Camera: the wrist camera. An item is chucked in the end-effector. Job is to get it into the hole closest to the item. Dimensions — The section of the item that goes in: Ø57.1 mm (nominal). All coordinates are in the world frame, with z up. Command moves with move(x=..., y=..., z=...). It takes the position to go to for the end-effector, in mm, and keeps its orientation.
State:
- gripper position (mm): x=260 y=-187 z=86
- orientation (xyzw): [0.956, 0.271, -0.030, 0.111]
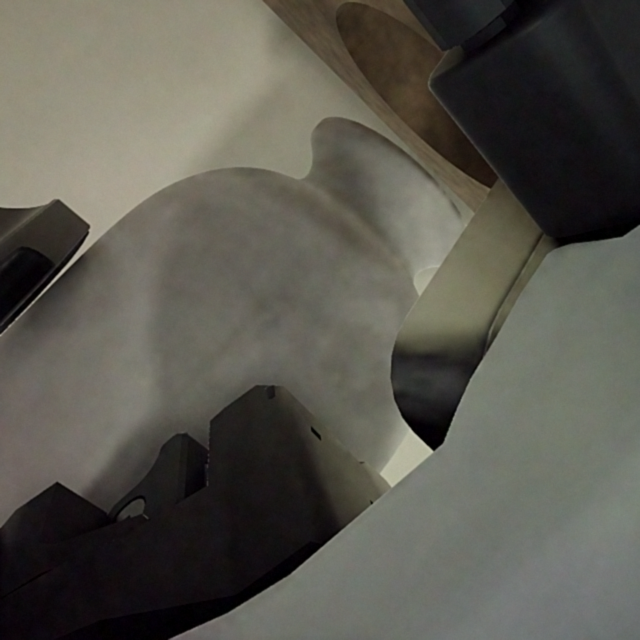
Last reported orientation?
[0.956, 0.271, -0.030, 0.111]
